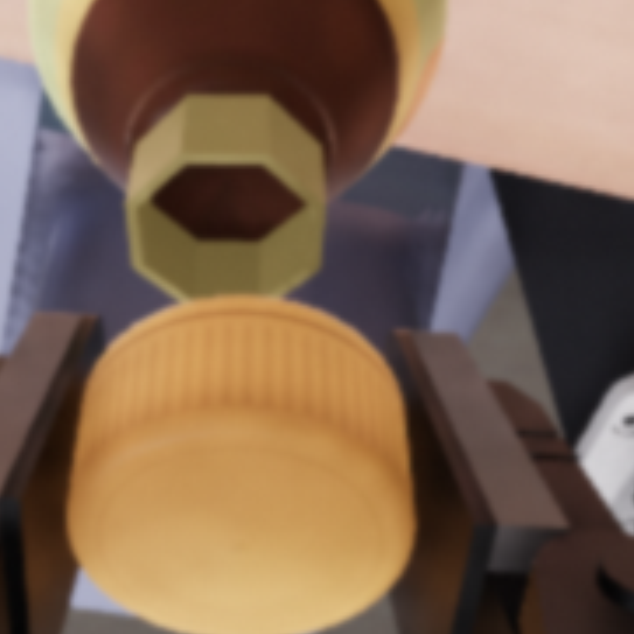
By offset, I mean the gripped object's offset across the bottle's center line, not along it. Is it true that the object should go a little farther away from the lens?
Yes
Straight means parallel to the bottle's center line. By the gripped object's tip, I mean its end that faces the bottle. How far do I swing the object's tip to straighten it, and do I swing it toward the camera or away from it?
8°, toward the camera
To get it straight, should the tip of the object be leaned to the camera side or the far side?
Lean it 8° to the camera side.
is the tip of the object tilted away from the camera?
yes
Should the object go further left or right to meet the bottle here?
left
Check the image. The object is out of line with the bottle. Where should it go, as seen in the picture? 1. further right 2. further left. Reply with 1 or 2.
2
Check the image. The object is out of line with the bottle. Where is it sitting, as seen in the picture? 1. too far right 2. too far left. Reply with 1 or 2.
1
